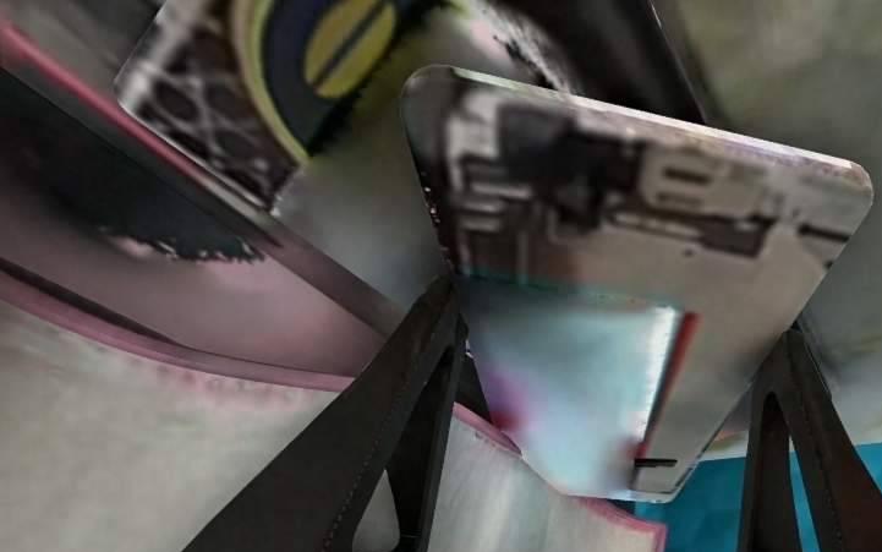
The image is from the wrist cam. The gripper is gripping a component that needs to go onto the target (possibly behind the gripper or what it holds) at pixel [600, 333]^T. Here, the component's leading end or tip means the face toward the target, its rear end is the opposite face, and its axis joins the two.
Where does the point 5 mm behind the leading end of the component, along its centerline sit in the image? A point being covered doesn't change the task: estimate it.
[601, 402]
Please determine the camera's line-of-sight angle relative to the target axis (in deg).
54.3
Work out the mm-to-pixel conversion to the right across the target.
3.4
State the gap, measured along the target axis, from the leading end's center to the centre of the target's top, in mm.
13.9
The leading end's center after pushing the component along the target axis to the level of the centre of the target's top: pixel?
[605, 349]
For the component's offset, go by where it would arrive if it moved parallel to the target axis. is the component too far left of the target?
no
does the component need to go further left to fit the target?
yes
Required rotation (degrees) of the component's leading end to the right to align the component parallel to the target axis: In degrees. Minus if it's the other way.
-0.5
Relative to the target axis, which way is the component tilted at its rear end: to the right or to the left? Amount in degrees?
0.5° left
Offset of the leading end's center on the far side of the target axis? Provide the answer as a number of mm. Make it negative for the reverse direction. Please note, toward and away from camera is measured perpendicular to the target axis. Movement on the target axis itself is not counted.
7.8
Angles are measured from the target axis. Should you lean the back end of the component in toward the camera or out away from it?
away
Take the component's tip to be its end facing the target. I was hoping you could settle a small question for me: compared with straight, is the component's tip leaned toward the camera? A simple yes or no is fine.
No
